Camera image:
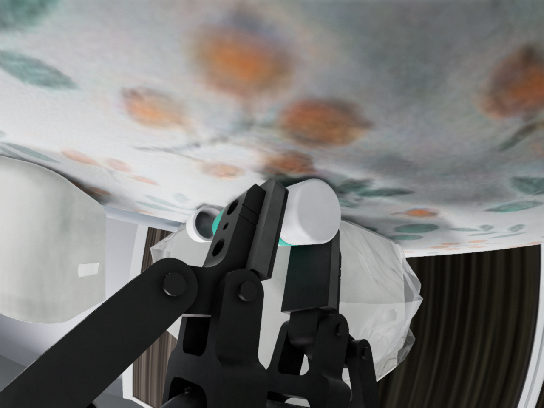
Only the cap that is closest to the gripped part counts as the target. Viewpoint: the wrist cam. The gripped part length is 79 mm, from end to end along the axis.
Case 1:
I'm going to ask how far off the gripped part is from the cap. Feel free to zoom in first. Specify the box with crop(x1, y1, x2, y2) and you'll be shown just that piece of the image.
crop(170, 170, 270, 270)
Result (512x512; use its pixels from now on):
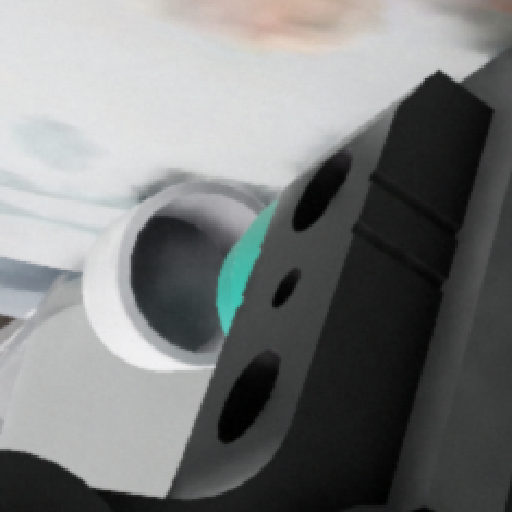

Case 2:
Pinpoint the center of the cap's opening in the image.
(207, 273)

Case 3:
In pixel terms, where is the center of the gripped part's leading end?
(291, 299)

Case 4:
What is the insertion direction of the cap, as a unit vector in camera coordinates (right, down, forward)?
[-0.49, 0.16, 0.86]

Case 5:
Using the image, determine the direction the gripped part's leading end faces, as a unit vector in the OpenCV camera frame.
[-0.57, 0.16, 0.81]

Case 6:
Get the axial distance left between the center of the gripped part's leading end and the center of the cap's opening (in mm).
14

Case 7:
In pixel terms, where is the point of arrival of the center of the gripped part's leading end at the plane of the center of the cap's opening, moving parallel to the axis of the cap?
(254, 307)

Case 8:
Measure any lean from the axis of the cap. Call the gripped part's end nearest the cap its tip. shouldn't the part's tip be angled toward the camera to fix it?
no

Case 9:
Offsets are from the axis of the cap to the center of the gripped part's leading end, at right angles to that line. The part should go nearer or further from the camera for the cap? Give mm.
Nearer, 5 mm.

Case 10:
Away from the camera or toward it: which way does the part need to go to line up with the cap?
toward

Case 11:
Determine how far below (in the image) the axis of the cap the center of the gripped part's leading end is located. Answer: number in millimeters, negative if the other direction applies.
6

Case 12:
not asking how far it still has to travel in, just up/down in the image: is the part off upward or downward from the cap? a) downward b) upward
a

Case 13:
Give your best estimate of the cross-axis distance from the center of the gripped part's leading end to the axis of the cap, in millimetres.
8
